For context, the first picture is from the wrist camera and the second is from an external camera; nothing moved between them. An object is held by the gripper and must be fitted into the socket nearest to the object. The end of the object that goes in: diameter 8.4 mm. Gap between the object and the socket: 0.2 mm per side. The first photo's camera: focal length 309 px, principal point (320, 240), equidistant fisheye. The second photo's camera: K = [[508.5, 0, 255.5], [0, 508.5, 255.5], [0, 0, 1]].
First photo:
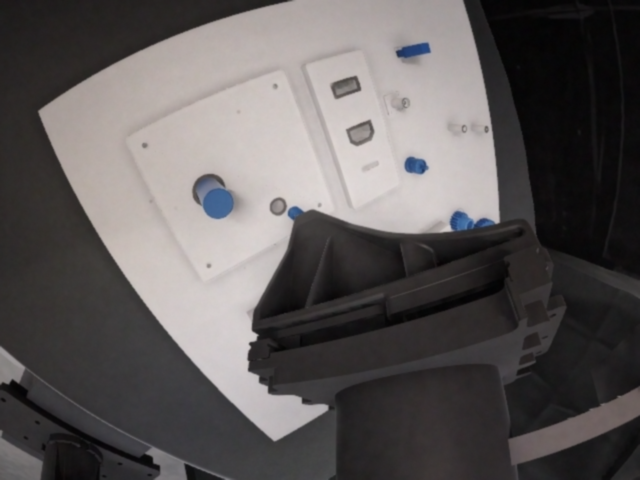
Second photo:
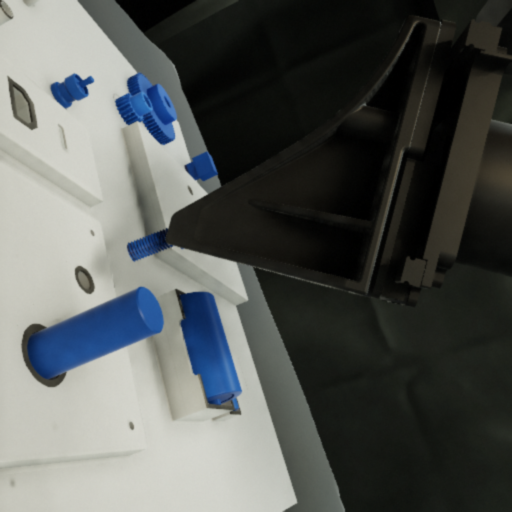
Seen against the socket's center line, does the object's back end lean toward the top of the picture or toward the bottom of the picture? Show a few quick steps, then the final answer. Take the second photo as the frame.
Leading end at (130, 252)
10 mm back along its center line: (153, 243)
If it were straight, that would be at (151, 242)
The difference has a component of 1.4 px toward the bottom of the picture
At about 2.45 px/mm, that's 1.4 / 2.45 = 0.6 mm
Its back end leans asin(0.6 / 10) = 3° that way, so its leading end points toward the top of the picture
Answer: Down
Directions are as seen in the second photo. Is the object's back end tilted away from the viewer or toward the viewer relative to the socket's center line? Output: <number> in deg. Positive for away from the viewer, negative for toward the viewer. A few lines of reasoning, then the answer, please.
Leading end at (130, 252)
10 mm back along its center line: (153, 243)
If it were straight, that would be at (151, 242)
The difference has a component of 1.2 px away from the viewer
At about 0.85 px/mm, that's 1.2 / 0.85 = 1.4 mm
Its back end leans asin(1.4 / 10) = 8° that way, so its leading end points toward the viewer
Answer: +8
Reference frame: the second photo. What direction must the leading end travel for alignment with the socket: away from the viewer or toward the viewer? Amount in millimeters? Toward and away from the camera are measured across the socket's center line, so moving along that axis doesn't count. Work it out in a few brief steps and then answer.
The second photo: leading end at (130, 252), socket at (84, 279)
The first photo: leading end at (293, 212), socket at (278, 206)
Let g be the gap along the axis, d the offset away from the second photo's camera, and s the offset downward in the second photo
s ≈ -2.5 mm
In the second photo it looks 21.0 mm out along the axis: 0.88 g + 0.47 d = 21.0
In the first photo it looks 9.8 mm out along the axis: 0.39 g + 0.92 d - 0.03 s = 9.8
Solving: g = 23.5 mm, d = 0.6 mm
Answer: 0.6 mm toward
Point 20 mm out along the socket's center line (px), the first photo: (288, 213)
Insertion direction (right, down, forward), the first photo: [-0.45, -0.31, 0.84]
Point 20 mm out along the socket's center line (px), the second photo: (125, 261)
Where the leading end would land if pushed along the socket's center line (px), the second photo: (82, 274)
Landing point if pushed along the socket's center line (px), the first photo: (280, 204)
